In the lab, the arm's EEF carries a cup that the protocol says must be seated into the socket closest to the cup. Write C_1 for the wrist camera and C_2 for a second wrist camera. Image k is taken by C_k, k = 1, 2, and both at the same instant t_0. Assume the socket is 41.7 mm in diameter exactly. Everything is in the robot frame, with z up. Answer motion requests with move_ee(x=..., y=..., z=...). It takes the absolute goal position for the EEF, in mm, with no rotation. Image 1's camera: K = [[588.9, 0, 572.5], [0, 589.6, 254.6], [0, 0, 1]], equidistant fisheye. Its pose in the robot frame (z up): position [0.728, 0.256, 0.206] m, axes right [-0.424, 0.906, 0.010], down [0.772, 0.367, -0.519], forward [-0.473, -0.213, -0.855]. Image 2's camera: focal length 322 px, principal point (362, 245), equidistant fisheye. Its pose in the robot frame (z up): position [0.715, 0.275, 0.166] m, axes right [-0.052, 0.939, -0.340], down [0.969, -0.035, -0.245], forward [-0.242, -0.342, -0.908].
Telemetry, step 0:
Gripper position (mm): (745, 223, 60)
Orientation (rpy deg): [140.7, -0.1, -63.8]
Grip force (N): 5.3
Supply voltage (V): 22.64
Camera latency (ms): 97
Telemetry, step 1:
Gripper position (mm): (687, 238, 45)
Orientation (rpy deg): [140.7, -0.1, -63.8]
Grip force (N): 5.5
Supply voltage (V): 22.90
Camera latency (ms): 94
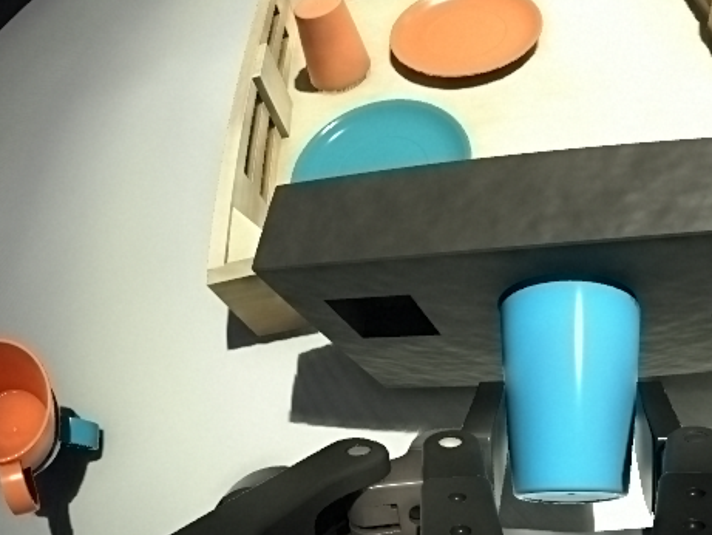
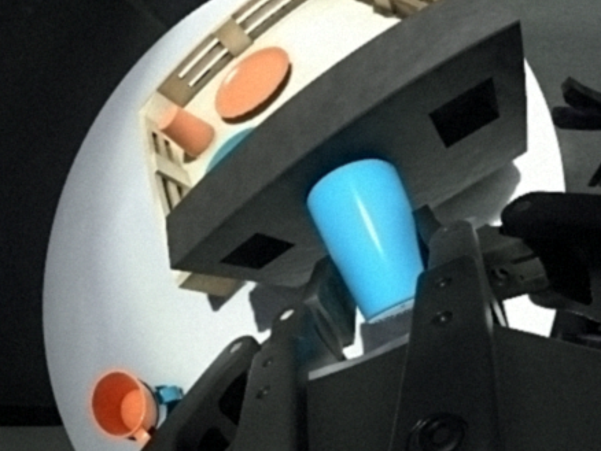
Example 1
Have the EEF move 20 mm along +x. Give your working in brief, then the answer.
Now at (687, 238, 45)
Move by (20, 0, 0)
x: 687 + 20 = 707
y: 238 + 0 = 238
z: 45 + 0 = 45
Answer: move_ee(x=707, y=238, z=45)

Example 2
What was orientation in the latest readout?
[140.7, -0.1, -63.8]

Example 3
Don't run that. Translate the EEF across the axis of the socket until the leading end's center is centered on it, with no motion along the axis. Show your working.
Now at (687, 238, 45)
Move by (0, -1, -2)
x: 687 + 0 = 687
y: 238 - 1 = 237
z: 45 - 2 = 43
Answer: move_ee(x=687, y=237, z=43)
